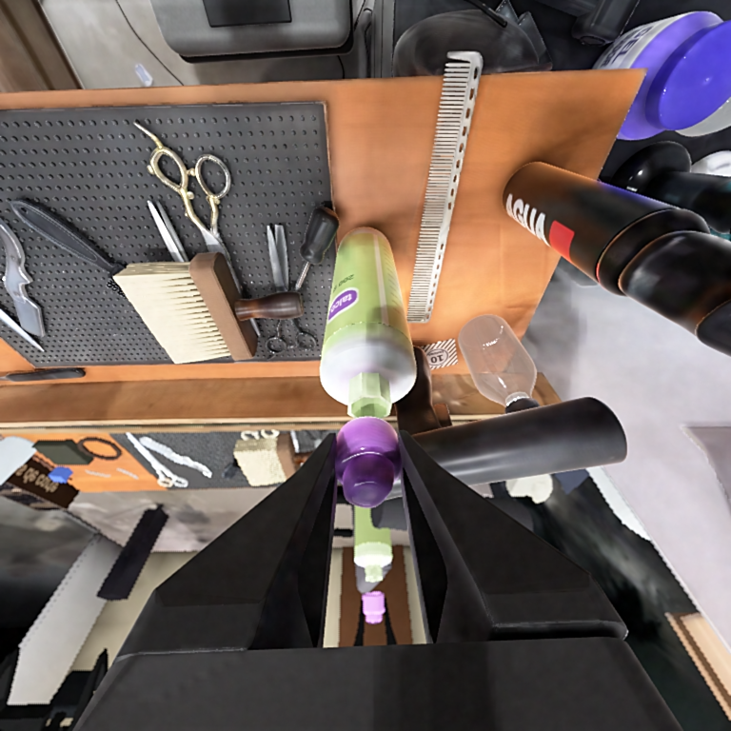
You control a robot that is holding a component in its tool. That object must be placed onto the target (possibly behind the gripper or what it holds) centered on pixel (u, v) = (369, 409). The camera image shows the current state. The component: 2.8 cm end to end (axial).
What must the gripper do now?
Tilt the component's rear end 17.0° to the far side, pivoting on its leading end. Shift the component 1.5 mm right and 1.7 mm to the near side. Then slide it straight on.
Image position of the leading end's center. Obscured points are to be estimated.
(366, 440)
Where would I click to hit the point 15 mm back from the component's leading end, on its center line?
(368, 465)
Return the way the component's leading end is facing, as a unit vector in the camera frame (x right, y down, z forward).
[-0.03, -0.45, 0.89]
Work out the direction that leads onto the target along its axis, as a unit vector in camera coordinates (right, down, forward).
[-0.01, -0.69, 0.72]
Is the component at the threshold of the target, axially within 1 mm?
No
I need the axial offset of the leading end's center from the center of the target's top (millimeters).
15.9 mm
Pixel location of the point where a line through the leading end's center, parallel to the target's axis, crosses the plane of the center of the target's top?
(366, 411)
